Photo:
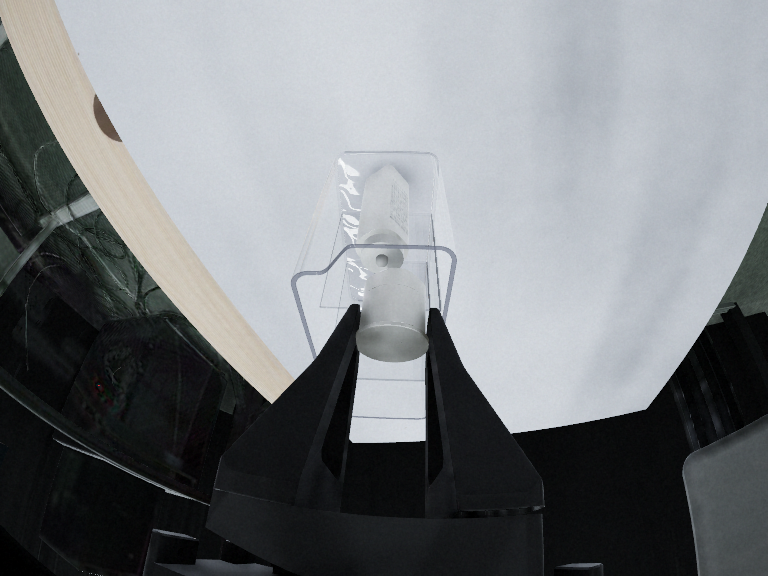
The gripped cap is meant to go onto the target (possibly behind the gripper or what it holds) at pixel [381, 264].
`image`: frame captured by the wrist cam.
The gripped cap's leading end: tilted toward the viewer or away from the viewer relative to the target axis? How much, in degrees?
4 degrees toward
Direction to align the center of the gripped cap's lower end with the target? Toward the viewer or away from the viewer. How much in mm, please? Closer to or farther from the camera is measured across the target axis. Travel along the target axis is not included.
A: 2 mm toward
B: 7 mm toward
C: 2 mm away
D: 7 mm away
C
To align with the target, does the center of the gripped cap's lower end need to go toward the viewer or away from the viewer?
Away
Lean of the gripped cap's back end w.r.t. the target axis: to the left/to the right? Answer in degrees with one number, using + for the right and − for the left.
-1
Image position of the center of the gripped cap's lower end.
(395, 288)
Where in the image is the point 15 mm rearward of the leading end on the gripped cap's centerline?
(393, 319)
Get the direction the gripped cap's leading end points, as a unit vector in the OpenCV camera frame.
[0.07, -0.78, 0.63]
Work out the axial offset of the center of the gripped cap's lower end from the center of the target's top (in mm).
16
